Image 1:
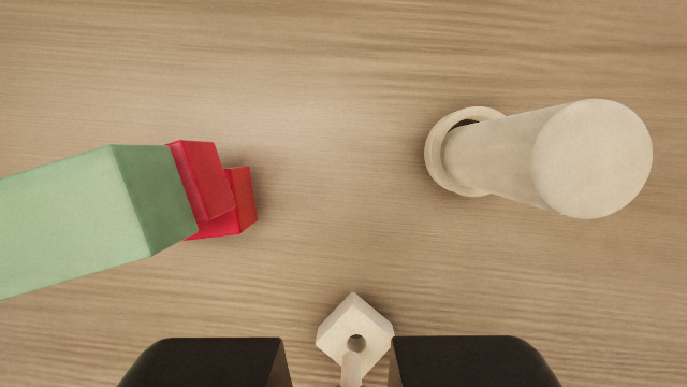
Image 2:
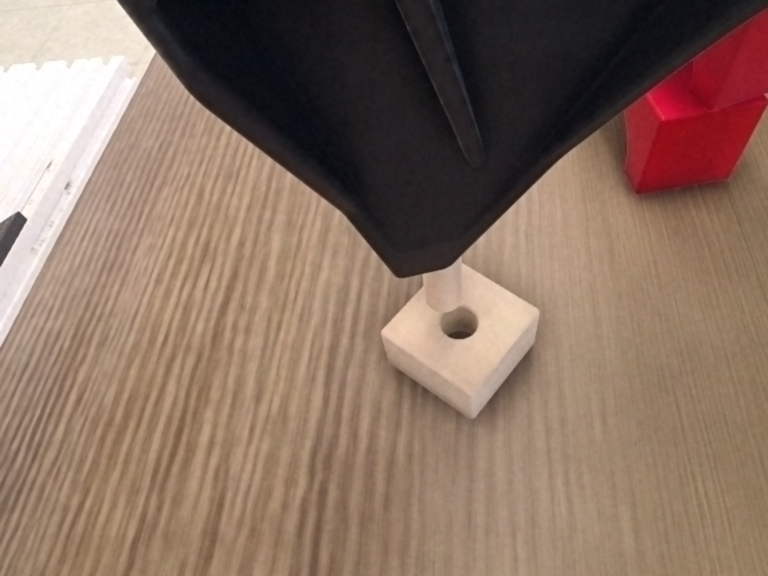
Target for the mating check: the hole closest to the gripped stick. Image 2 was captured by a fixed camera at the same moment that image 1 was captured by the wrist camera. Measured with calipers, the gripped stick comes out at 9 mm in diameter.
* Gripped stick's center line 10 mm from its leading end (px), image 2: (442, 273)
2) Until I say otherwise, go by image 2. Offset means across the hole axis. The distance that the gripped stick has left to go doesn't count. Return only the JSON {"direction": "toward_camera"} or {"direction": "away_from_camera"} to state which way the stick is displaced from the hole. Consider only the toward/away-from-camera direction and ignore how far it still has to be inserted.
{"direction": "away_from_camera"}
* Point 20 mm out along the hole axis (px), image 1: (357, 369)
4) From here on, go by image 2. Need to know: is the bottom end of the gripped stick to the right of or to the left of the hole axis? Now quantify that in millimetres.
Left, 3.3 mm
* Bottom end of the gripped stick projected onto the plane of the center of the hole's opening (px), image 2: (445, 313)
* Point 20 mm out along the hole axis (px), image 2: (456, 276)
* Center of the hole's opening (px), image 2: (459, 321)
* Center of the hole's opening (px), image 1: (356, 344)
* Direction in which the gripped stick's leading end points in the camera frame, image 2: [0.13, 0.56, 0.82]
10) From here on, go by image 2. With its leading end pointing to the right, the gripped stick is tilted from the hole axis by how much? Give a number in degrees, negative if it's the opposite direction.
0
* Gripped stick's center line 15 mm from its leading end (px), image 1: (351, 380)
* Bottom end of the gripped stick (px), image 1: (351, 359)
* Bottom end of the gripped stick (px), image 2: (443, 297)
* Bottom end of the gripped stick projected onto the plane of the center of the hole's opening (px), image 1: (351, 350)
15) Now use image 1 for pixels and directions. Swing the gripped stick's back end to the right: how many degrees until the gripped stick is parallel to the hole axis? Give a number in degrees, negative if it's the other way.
+1
